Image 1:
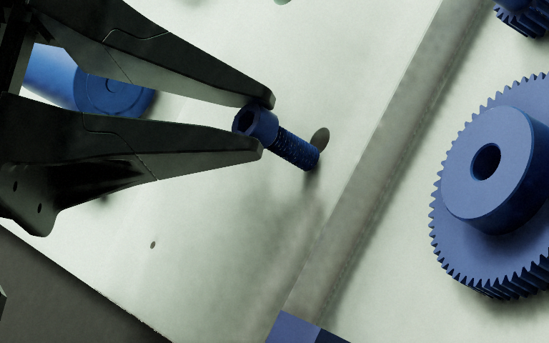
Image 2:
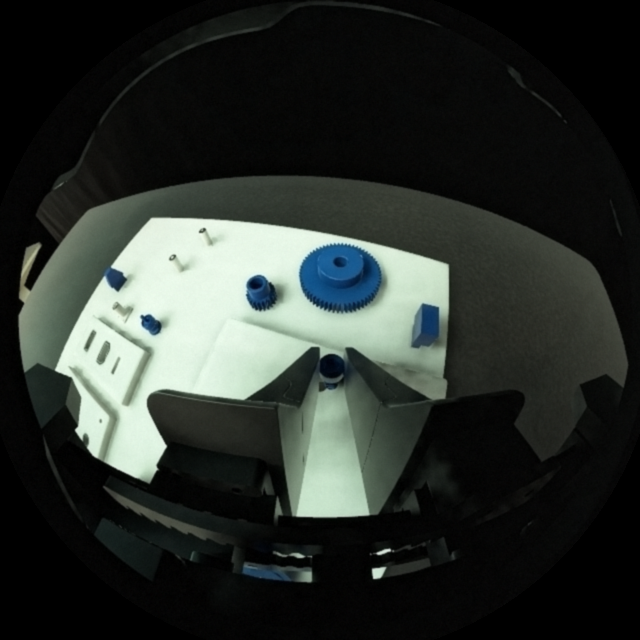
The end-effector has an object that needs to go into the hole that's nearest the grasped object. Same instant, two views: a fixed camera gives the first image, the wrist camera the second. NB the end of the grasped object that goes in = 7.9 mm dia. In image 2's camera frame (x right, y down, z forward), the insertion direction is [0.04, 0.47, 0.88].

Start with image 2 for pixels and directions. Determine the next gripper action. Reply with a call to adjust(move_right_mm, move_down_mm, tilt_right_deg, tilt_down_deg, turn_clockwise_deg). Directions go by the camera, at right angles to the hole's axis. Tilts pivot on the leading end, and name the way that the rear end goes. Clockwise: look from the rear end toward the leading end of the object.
adjust(-6.5, 0.1, 0, 4, 0)
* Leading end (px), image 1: [311, 159]
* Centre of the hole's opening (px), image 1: [319, 141]
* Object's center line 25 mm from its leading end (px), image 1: [252, 125]
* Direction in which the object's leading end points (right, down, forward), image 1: [0.70, 0.40, 0.60]
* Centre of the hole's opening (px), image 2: [320, 383]
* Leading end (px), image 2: [331, 383]
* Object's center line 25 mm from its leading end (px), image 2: [331, 367]
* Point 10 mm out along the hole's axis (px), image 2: [319, 379]
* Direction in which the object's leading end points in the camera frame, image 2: [0.04, 0.53, 0.85]
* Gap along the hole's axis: 1 mm
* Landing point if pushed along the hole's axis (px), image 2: [331, 383]
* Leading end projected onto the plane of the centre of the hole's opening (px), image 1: [313, 160]
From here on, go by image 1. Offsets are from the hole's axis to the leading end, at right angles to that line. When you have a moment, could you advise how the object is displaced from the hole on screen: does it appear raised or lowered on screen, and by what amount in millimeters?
Lowered, 6 mm
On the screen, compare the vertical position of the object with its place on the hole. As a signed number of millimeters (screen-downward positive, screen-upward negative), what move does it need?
-6 mm
